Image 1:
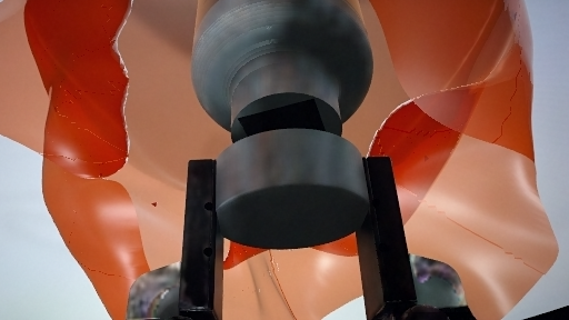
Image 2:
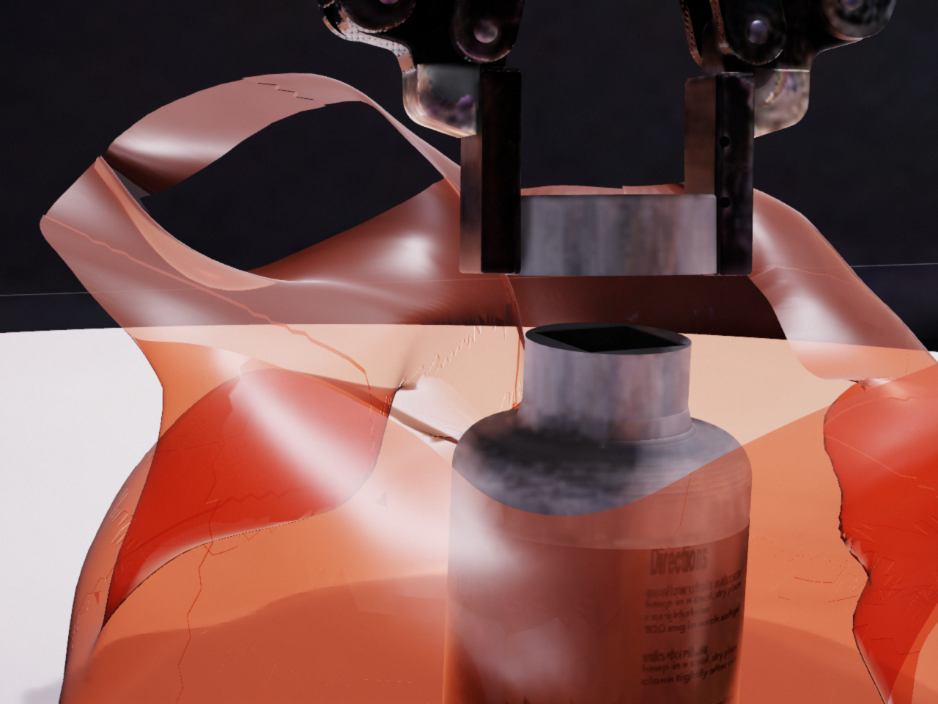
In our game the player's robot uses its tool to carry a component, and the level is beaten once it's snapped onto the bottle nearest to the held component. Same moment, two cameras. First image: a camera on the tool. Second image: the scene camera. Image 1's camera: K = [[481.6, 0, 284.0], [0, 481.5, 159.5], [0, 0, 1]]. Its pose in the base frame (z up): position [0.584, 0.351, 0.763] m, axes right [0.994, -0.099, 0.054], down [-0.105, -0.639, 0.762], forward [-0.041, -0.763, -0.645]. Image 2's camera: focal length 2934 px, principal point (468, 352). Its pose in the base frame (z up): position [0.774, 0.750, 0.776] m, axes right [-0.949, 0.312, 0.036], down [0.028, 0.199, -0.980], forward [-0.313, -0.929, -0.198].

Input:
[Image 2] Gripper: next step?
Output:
Tilt the component's back end 3° to the right and 9° toward the viewer, pivoting on its leading end. Then slide it straight on.
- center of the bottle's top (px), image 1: (286, 134)
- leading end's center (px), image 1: (288, 171)
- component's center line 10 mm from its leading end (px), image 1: (290, 205)
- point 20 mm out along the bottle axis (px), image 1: (291, 193)
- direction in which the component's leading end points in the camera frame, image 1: [-0.06, -0.85, 0.52]
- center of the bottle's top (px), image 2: (608, 337)
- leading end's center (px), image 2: (610, 273)
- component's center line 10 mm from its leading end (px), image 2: (610, 219)
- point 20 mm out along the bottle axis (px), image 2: (613, 230)
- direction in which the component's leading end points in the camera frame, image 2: [0.01, 1.00, 0.05]
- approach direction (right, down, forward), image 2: [-0.04, 0.98, 0.20]
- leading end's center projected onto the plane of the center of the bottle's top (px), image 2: (607, 336)
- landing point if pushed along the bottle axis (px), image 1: (285, 138)
